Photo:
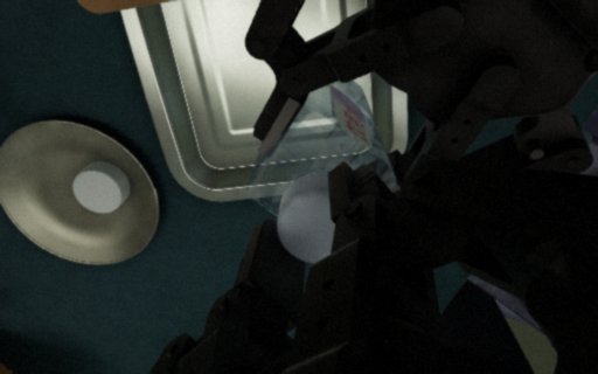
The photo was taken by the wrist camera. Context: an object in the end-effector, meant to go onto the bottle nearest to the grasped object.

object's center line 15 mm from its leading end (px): [318, 228]
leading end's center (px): [319, 209]
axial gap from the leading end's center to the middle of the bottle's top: 12.7 mm
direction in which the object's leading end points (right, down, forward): [0.05, -0.39, 0.92]
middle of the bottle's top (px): [319, 193]
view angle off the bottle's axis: 28°
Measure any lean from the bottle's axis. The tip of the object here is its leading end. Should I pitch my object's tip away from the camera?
No.
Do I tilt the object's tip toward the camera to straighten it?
Yes.
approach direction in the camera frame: [0.05, -0.46, 0.89]
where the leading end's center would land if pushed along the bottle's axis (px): [319, 193]
